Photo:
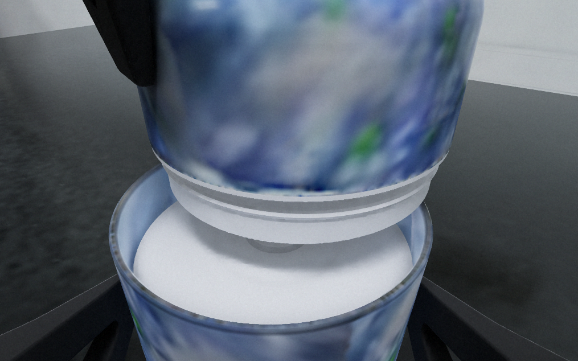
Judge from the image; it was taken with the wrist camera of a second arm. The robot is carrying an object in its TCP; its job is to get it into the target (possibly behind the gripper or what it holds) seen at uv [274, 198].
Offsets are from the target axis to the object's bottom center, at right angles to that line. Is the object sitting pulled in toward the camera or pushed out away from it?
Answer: Pushed out away from the camera, 18.3 mm.
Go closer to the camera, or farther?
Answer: Closer.
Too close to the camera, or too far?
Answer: Too far.
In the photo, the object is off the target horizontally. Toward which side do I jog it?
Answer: The left side
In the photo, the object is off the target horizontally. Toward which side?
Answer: The right side
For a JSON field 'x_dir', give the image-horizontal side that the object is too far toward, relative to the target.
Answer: right
